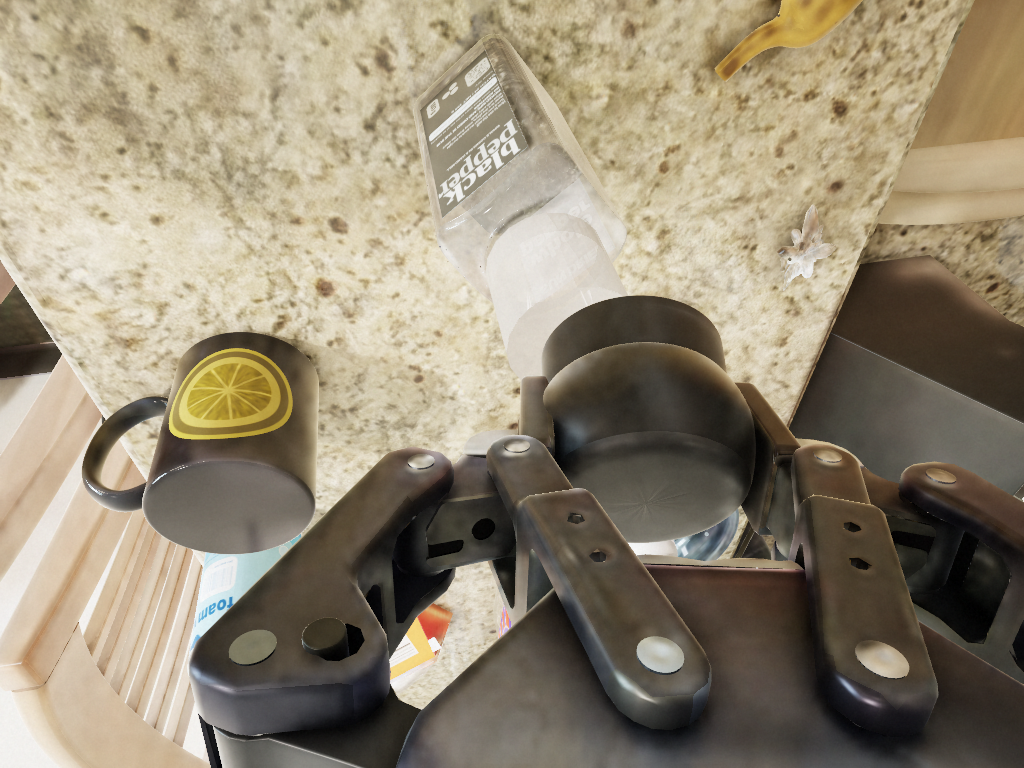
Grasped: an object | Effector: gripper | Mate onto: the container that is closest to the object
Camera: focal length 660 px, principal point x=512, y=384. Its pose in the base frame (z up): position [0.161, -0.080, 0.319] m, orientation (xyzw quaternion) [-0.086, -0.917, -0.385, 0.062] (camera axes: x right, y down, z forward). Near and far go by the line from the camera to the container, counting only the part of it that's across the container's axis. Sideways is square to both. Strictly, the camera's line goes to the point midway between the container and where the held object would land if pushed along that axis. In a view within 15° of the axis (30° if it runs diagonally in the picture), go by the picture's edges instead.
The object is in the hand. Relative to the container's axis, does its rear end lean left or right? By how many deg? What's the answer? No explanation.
Left, 13.3°

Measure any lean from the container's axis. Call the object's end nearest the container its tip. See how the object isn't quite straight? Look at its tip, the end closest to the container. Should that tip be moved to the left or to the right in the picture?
Left

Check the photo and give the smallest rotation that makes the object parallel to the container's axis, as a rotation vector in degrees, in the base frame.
[3, -13, 0]

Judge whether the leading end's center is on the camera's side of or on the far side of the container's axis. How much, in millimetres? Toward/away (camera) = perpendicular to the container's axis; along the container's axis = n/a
Camera's side, 8.7 mm

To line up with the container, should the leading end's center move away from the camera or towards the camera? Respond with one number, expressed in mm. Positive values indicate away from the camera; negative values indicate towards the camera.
+8.7

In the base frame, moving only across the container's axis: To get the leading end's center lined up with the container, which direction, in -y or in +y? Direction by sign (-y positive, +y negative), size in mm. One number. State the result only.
-11.7

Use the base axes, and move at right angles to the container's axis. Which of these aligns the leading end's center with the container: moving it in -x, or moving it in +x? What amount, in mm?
+x, 9.9 mm

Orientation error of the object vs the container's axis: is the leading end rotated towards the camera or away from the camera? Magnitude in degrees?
0.0°

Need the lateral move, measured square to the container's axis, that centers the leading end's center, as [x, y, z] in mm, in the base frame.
[9.9, 11.7, 0.0]

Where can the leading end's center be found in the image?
x=630, y=360

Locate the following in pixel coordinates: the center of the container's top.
x=574, y=342

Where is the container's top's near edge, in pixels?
x=551, y=293

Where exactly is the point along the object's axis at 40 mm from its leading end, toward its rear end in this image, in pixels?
x=644, y=490

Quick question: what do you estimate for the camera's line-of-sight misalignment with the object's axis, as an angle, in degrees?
48.2°

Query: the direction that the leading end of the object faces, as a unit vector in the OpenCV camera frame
[0.03, -0.76, 0.65]

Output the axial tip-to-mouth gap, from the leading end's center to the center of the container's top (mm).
23.7 mm

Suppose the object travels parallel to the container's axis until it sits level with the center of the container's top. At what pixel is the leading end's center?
x=605, y=306

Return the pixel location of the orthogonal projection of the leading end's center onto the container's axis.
x=594, y=398

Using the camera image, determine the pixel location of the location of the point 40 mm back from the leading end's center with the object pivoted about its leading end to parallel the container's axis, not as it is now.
x=684, y=479
